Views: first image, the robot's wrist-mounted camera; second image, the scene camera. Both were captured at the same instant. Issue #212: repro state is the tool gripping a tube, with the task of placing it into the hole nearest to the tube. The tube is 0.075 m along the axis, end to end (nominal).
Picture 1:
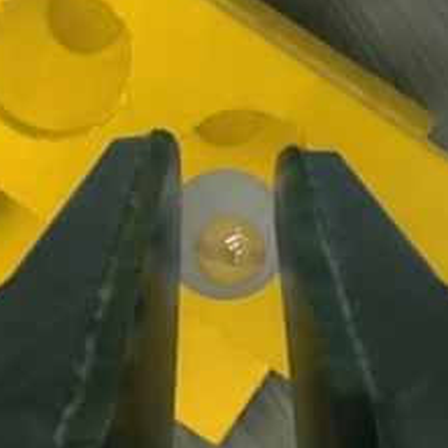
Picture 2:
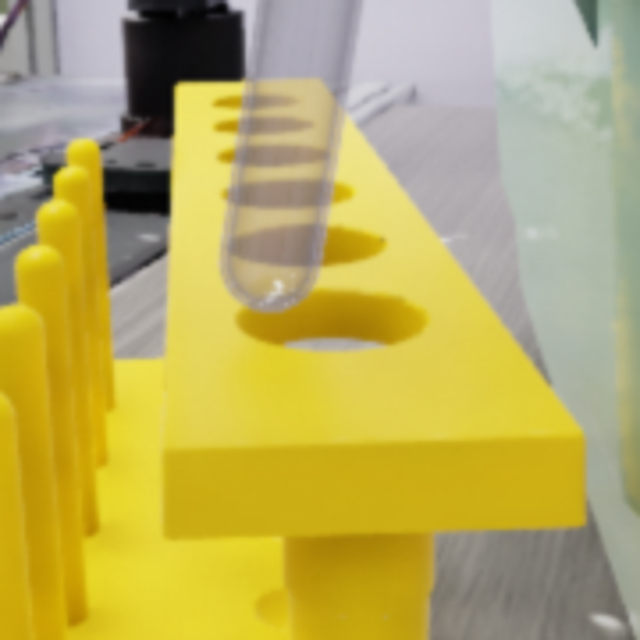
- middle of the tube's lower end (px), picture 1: x=230, y=252
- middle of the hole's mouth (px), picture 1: x=244, y=187
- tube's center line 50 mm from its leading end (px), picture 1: x=227, y=241
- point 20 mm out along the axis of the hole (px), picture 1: x=250, y=217
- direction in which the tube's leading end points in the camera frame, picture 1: [0.01, 0.23, 0.97]
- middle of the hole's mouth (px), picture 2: x=331, y=317
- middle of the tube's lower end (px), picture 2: x=261, y=311
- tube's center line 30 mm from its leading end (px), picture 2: x=302, y=47
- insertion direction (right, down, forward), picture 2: [0.04, 0.97, 0.25]
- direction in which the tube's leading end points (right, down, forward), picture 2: [-0.15, 0.99, 0.08]
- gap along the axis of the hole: 2.2 mm
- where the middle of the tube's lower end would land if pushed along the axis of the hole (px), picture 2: x=262, y=329
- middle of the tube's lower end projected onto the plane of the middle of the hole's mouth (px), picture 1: x=230, y=248

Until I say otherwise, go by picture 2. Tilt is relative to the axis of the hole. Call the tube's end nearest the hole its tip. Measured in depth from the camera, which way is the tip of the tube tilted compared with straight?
Toward the camera

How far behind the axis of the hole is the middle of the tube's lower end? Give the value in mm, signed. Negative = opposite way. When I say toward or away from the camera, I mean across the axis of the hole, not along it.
-3.9

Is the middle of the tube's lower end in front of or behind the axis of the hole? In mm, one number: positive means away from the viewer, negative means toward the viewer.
-3.9

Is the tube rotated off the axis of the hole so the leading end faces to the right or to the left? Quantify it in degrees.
left, 10°

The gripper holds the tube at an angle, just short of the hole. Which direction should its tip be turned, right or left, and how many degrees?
Right, 10 degrees

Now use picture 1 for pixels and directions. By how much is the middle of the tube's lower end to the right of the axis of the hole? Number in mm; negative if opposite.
-1.9

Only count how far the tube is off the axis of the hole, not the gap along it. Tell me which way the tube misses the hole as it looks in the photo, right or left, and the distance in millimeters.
Left, 1.9 millimeters
